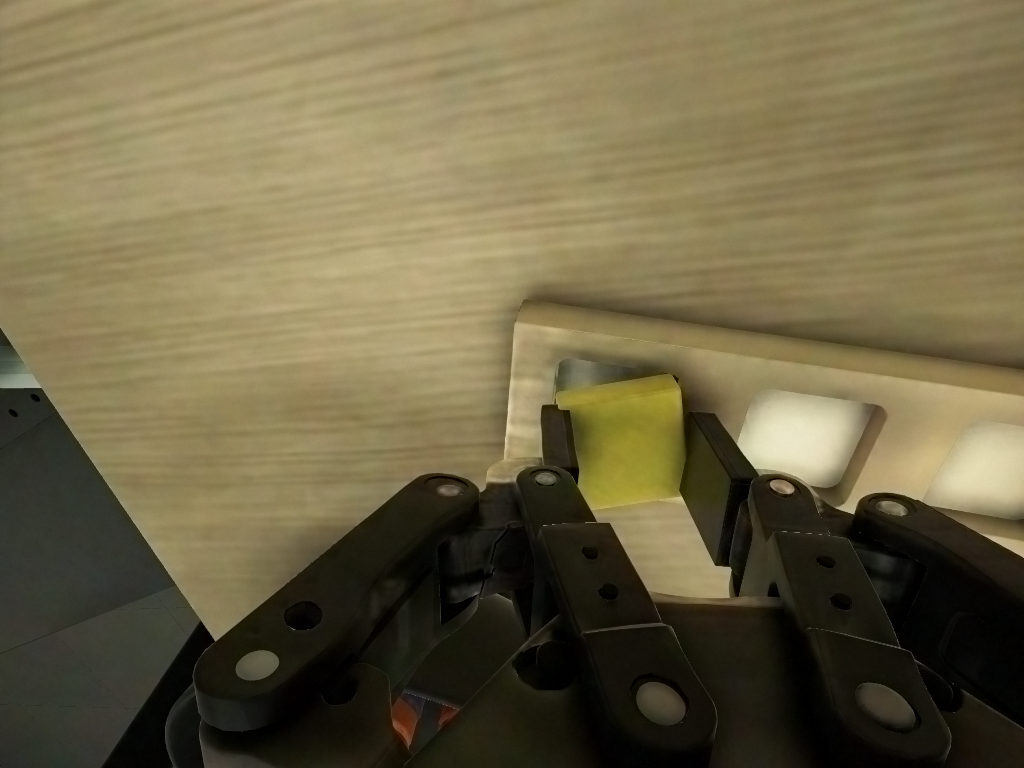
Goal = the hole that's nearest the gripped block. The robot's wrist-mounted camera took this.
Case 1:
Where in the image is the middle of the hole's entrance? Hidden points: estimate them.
(610, 420)
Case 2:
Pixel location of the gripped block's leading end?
(619, 434)
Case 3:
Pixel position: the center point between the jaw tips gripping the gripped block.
(622, 441)
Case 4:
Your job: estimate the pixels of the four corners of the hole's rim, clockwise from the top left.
(557, 356), (685, 376), (658, 479), (544, 459)
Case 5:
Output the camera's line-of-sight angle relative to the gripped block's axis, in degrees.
28
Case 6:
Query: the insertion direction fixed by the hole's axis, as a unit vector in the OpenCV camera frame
[0.19, -0.55, 0.81]
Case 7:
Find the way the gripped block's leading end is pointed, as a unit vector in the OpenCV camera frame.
[0.00, -0.38, 0.92]
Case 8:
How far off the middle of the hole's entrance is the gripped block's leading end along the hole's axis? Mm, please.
7.8 mm
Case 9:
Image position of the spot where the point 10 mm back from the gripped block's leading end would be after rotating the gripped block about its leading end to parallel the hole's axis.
(617, 458)
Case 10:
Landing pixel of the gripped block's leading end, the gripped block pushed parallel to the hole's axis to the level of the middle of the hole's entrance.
(621, 417)
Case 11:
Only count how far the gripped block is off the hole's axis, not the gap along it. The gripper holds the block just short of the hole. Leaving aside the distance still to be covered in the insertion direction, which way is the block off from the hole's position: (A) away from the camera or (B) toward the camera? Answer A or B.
B
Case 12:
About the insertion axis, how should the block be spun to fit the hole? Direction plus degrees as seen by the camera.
CW 15°
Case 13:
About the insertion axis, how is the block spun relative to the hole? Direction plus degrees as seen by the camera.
CCW 15°
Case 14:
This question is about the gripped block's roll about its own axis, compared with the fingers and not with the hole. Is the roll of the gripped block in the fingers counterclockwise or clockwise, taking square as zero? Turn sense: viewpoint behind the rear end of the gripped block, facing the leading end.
Counterclockwise
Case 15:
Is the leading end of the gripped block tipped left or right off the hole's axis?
Left
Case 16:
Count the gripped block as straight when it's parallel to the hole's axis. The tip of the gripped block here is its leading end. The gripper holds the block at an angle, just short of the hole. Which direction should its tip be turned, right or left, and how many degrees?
Right, 10 degrees
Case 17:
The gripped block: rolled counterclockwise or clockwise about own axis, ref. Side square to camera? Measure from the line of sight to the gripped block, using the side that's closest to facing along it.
Clockwise
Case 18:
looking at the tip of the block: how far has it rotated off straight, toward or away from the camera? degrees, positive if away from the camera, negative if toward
+12°
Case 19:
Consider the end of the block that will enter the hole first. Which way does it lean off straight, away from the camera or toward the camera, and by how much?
Away from the camera, 12°
